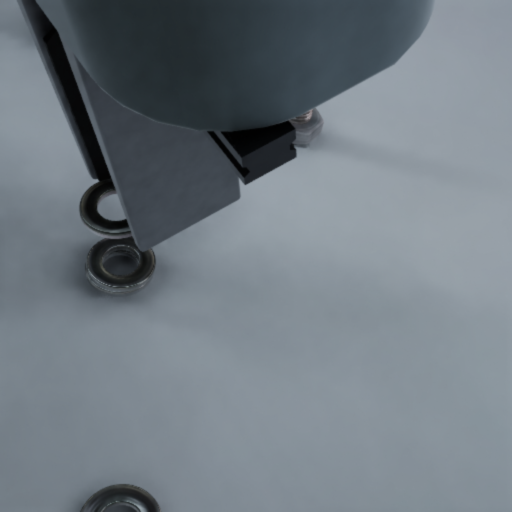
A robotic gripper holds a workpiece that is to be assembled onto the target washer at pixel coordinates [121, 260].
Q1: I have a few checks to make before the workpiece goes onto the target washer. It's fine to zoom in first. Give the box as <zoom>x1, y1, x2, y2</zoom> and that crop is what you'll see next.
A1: <zoom>30, 160, 190, 320</zoom>
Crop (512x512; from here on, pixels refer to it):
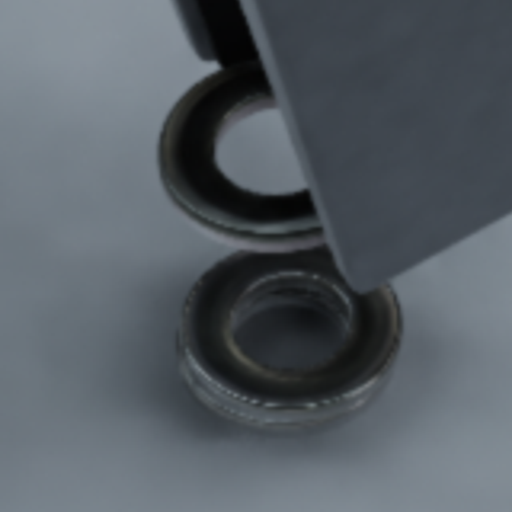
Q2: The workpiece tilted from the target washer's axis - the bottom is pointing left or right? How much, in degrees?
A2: Right, 3°
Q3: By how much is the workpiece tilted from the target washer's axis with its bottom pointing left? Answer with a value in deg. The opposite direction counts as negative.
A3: -3
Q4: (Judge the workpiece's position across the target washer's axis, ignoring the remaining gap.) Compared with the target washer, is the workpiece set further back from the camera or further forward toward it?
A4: Further forward
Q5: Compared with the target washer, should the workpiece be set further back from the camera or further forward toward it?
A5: Further back
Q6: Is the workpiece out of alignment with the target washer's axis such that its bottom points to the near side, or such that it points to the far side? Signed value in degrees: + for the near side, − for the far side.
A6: -3
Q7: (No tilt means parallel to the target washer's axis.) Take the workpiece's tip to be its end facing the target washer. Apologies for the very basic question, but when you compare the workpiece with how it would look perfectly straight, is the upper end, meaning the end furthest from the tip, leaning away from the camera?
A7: No
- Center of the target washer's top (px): [291, 320]
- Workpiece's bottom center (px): [280, 158]
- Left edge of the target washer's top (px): [178, 325]
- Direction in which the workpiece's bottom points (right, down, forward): [-0.05, 0.58, 0.81]
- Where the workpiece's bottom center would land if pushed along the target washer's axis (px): [287, 327]
